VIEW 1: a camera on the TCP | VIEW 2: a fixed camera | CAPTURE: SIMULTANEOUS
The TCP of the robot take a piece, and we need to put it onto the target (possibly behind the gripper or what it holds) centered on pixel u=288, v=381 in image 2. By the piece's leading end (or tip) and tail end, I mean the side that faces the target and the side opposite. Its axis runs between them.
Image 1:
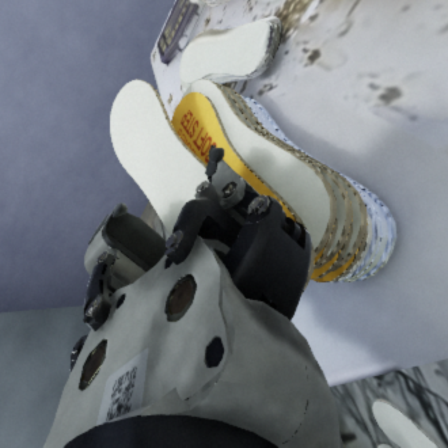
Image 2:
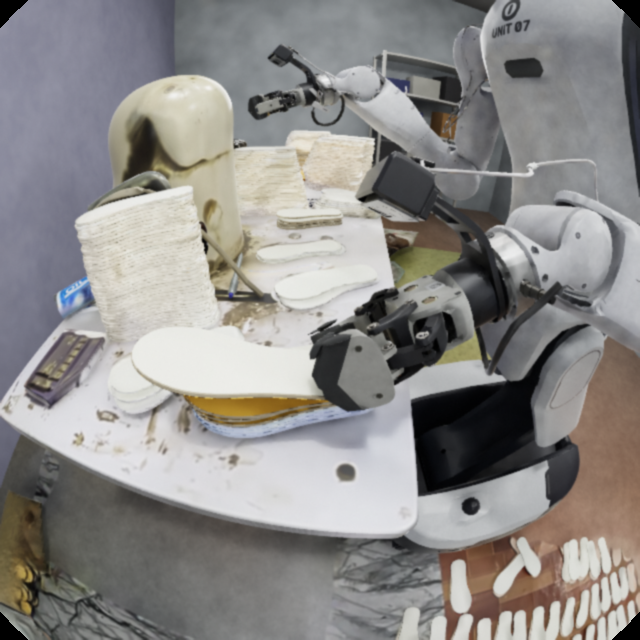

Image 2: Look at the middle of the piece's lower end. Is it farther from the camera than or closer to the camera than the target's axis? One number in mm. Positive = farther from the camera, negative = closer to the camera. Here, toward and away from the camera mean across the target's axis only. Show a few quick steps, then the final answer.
Image 2: leading end at (251, 371), target at (288, 381)
Image 1: leading end at (156, 157), target at (207, 171)
Let g be the gap along the axis, d the offset away from image 2's camera, and s the offset to the right in image 2
s ≈ -29.1 mm
In image 2 it looks 10.0 mm out along the axis: 0.62 g + 0.78 d + 0.07 s = 10.0
In image 1 it looks 43.9 mm out along the axis: 0.82 g - 0.26 d - 0.5 s = 43.9
Solving: g = 32.5 mm, d = -10.4 mm
Answer: -10.4
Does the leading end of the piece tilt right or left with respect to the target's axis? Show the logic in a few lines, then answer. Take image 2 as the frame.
Leading end at (251, 371)
10 mm back along its center line: (253, 361)
If it were straight, that would be at (249, 362)
The difference has a component of 3.3 px right
At about 1.32 px/mm, that's 3.3 / 1.32 = 2.5 mm
Its tail end leans asin(2.5 / 10) = 14° that way, so its leading end points left
Answer: left
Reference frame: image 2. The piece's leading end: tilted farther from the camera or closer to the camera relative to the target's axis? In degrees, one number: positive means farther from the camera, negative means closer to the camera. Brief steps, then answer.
Leading end at (251, 371)
10 mm back along its center line: (253, 361)
If it were straight, that would be at (249, 362)
The difference has a component of 1.1 px farther from the camera
At about 0.98 px/mm, that's 1.1 / 0.98 = 1.1 mm
Its tail end leans asin(1.1 / 10) = 6° that way, so its leading end points closer to the camera
Answer: -6
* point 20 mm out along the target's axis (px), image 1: (185, 167)
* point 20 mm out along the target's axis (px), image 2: (287, 366)
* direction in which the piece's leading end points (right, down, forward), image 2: [-0.24, 0.84, 0.49]
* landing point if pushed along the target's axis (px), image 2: (257, 395)
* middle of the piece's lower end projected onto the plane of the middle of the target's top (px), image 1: (189, 162)
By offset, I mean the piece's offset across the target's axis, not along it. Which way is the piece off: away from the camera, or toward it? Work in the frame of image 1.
away
